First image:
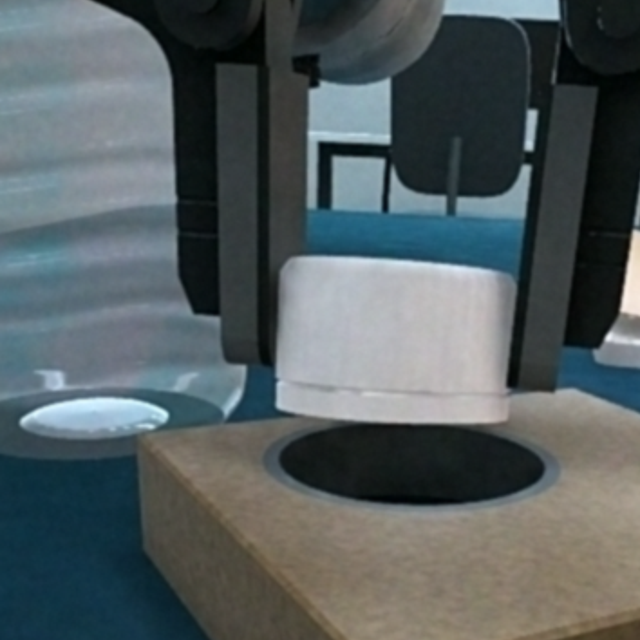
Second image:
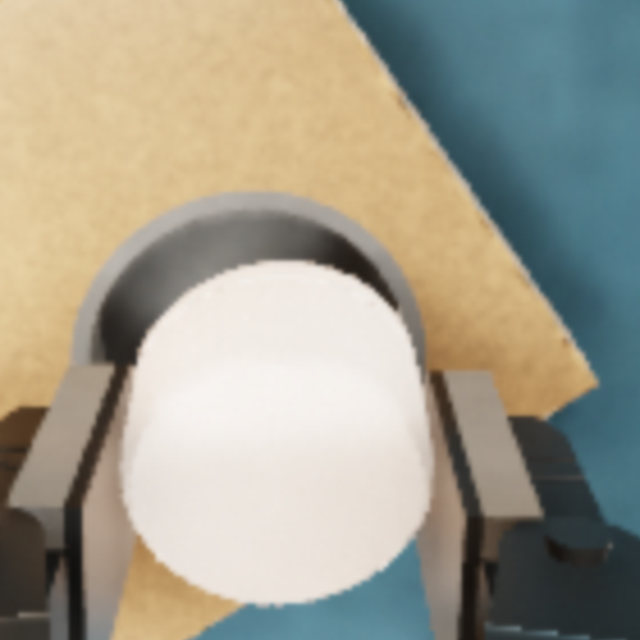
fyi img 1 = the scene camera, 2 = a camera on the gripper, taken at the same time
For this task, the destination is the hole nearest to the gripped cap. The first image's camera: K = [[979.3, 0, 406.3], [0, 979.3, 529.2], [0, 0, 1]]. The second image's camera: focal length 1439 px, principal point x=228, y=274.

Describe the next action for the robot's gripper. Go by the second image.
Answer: Tilt the gripped cap's tail end 10.4° nearer to the camera, pivoting on its leading end. Move the gripped cap 3 mm to the left. Then slide it straight in.
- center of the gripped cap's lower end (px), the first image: x=391, y=416
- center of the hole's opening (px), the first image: x=412, y=459
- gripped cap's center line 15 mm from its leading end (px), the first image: x=399, y=307
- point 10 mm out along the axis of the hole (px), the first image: x=415, y=390
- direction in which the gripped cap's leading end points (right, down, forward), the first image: [-0.08, 0.98, 0.21]
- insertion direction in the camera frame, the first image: [-0.04, 0.93, 0.38]
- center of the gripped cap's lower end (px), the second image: x=276, y=382
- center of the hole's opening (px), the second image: x=247, y=361
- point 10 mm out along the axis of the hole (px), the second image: x=246, y=393
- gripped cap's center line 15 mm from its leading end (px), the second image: x=274, y=459
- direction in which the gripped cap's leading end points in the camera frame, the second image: [0.04, -0.47, 0.88]
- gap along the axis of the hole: 6 mm
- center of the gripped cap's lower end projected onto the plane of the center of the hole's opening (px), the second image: x=275, y=364
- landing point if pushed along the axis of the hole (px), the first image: x=389, y=456
